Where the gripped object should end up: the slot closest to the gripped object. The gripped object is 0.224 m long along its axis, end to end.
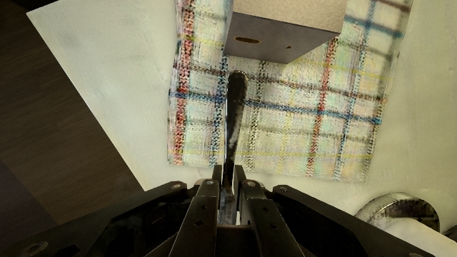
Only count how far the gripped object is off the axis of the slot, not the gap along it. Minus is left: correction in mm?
5 mm
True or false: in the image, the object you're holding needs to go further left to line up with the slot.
False
